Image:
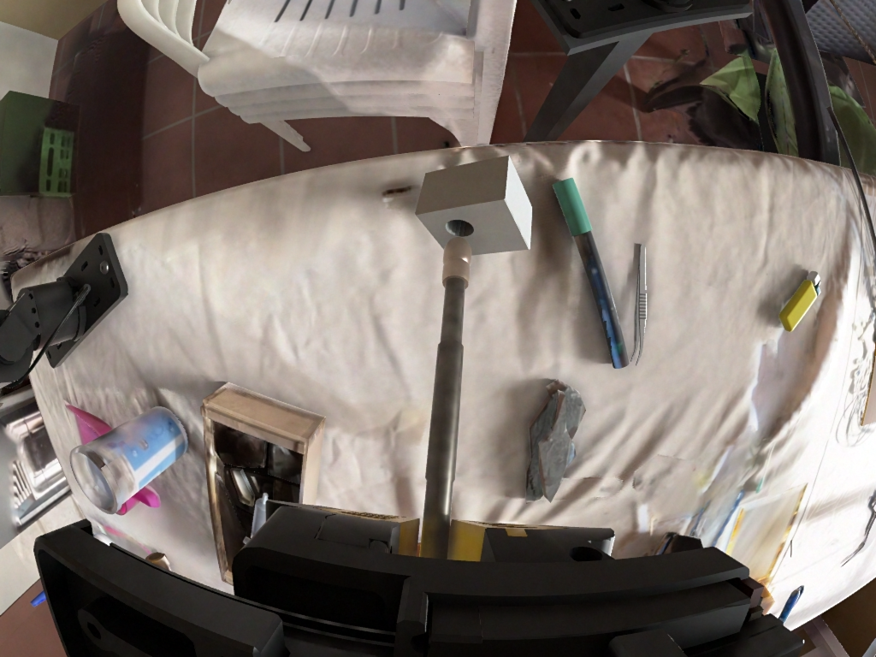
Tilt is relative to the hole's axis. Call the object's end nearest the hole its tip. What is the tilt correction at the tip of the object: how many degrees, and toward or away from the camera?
11° toward the camera
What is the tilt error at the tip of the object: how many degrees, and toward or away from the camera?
11° away from the camera
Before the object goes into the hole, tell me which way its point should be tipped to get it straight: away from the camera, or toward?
Toward
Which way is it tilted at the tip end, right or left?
left
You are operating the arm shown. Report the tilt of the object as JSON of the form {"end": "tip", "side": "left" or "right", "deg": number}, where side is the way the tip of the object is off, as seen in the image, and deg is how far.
{"end": "tip", "side": "left", "deg": 4}
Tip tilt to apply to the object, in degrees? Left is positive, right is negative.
-4°
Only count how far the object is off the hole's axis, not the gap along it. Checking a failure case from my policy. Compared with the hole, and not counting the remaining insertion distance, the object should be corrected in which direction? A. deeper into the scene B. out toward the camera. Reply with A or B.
B
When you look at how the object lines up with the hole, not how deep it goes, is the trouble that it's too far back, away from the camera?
Yes
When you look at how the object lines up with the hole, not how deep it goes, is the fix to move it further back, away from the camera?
No
